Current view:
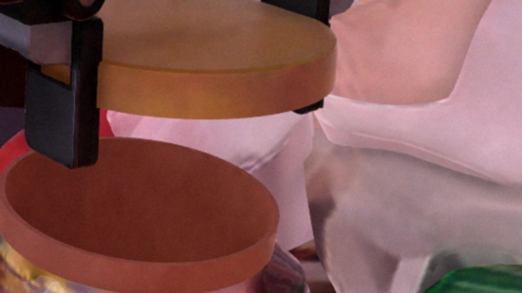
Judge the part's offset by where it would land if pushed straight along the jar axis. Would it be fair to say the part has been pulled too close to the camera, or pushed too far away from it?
pushed
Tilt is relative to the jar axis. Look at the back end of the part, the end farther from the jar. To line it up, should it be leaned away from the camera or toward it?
Toward it
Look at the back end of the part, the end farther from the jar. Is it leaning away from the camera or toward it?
Away
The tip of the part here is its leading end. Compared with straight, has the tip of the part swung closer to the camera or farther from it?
closer
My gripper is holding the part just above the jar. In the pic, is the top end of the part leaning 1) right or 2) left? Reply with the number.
2
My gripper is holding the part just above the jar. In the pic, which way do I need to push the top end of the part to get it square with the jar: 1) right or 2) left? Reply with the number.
1
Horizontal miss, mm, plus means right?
6.5 mm
